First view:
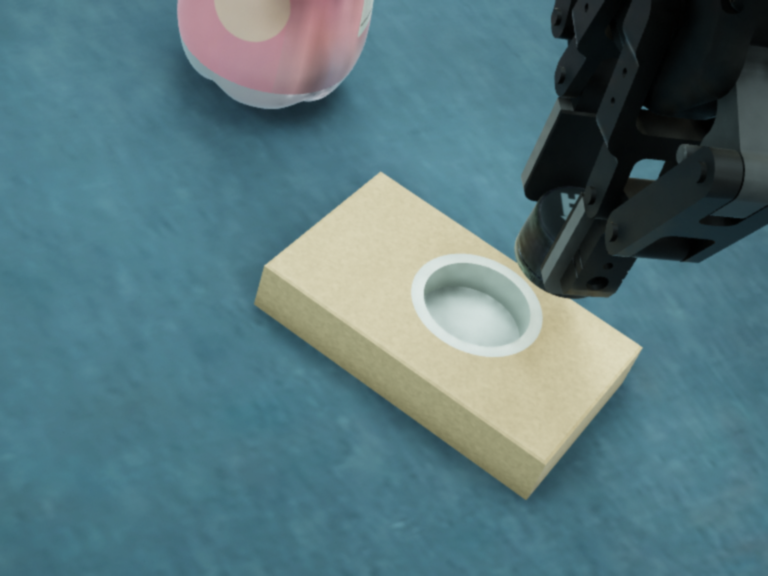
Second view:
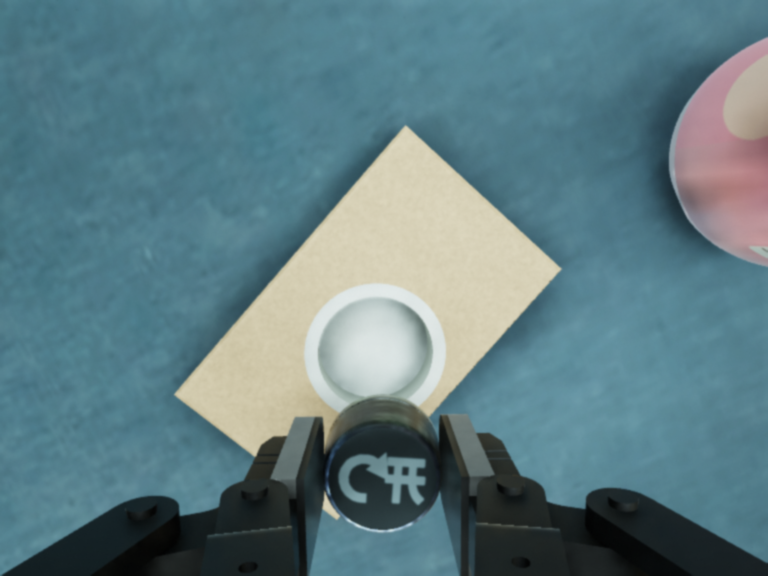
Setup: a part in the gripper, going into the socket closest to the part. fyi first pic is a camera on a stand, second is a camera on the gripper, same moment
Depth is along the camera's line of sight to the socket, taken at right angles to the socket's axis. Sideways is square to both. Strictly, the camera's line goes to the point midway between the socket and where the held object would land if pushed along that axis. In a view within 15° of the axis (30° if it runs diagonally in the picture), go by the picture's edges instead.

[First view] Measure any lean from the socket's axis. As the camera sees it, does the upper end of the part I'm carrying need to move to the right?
No
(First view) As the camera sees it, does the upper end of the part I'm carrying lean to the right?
Yes
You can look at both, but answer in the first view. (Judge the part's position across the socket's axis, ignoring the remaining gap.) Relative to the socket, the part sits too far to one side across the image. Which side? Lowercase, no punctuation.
right
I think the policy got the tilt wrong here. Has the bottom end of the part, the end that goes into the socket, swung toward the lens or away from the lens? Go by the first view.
away
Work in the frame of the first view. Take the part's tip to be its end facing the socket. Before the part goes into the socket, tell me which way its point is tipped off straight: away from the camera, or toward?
Away
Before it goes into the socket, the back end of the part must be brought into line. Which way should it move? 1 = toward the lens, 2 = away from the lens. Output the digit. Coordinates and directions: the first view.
2
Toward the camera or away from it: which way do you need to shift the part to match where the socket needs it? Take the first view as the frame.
Toward
